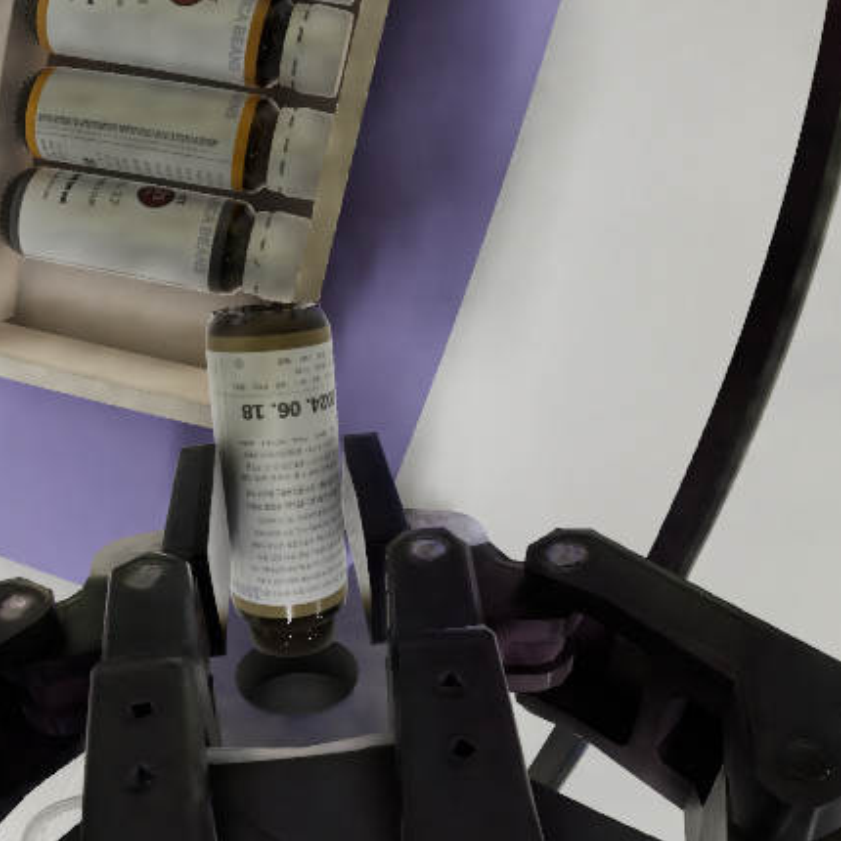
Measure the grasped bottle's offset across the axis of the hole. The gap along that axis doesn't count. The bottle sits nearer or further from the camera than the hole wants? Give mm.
Nearer, 1.8 mm.
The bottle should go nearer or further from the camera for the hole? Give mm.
Further, 1.8 mm.
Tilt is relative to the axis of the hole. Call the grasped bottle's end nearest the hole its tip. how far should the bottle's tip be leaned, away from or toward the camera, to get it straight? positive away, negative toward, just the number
+10°
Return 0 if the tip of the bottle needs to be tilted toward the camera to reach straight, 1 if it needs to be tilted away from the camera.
1
